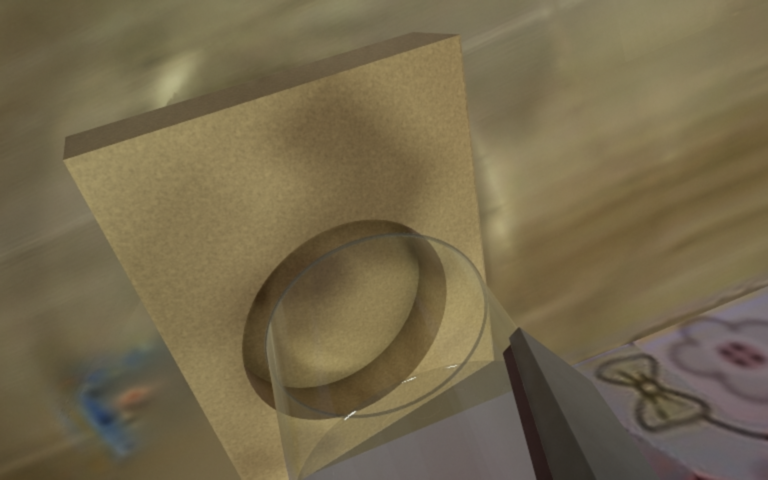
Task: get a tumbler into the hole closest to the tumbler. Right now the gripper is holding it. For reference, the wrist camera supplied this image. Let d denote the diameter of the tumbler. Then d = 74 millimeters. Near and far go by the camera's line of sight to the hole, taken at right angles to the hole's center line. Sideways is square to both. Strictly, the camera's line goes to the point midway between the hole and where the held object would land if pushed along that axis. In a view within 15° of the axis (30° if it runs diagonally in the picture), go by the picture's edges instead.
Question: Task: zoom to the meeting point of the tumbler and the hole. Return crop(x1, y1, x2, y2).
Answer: crop(170, 50, 600, 480)
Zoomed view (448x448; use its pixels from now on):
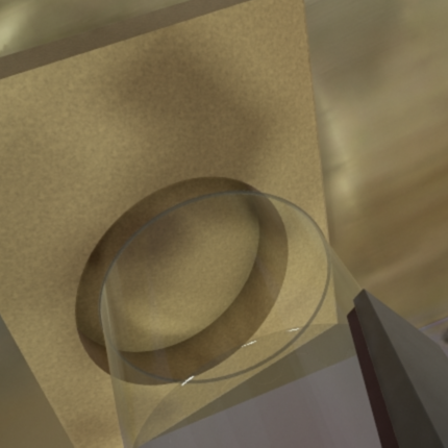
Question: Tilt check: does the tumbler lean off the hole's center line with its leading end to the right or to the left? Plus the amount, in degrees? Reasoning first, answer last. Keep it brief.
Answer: Leading end at (220, 295)
50 mm back along its center line: (278, 433)
If it were straight, that would be at (325, 405)
The difference has a component of 53.3 px to the left
At about 4.41 px/mm, that's 53.3 / 4.41 = 12.1 mm
Its rear end leans asin(12.1 / 50) = 14° that way, so its leading end points to the right
=> Right, 14°
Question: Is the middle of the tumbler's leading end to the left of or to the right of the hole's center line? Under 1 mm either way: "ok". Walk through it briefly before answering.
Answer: Leading end at (220, 295), hole at (192, 287)
Gap along the axis ≈ 10.2 mm
Pushed straight in, it lands at (205, 279)
Its miss has a component of 14.4 px to the right
Scale that way ≈ 3.11 px/mm
Offset = 14.4 / 3.11 = 4.6 mm
=> Right
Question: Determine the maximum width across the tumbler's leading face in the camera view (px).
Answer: 240 px
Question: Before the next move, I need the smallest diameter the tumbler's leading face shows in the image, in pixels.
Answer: 181 px
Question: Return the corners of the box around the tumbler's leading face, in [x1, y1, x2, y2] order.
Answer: [98, 189, 330, 381]
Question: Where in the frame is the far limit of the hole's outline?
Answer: (245, 343)
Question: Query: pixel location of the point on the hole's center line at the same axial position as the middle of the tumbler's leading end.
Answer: (207, 303)
